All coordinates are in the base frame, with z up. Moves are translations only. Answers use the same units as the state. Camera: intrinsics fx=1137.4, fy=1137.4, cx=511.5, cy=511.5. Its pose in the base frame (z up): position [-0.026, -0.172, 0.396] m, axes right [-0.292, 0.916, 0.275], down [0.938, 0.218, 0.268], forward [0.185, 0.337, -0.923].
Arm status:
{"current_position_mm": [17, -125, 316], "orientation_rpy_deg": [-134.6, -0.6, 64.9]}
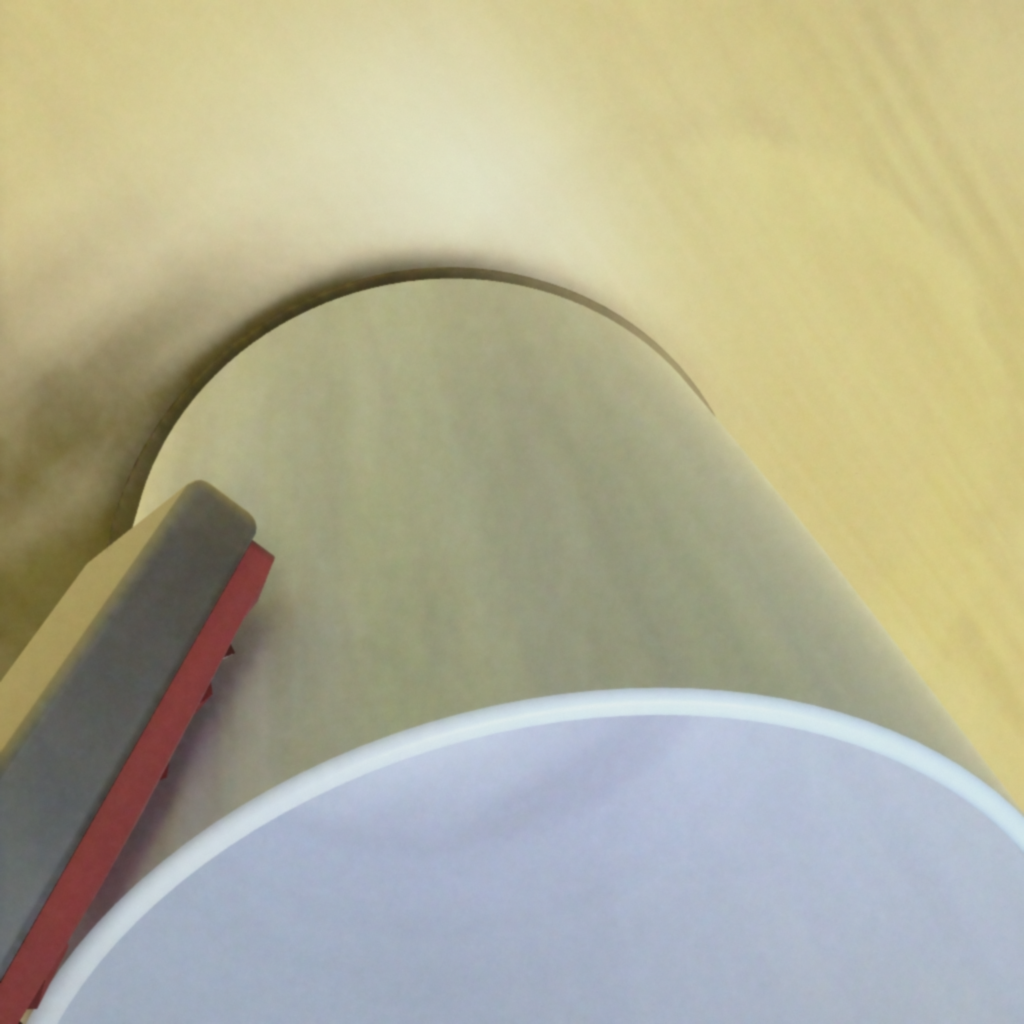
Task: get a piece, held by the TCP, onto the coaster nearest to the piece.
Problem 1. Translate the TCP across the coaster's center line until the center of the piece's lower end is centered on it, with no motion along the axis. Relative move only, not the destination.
[7, 5, 0]
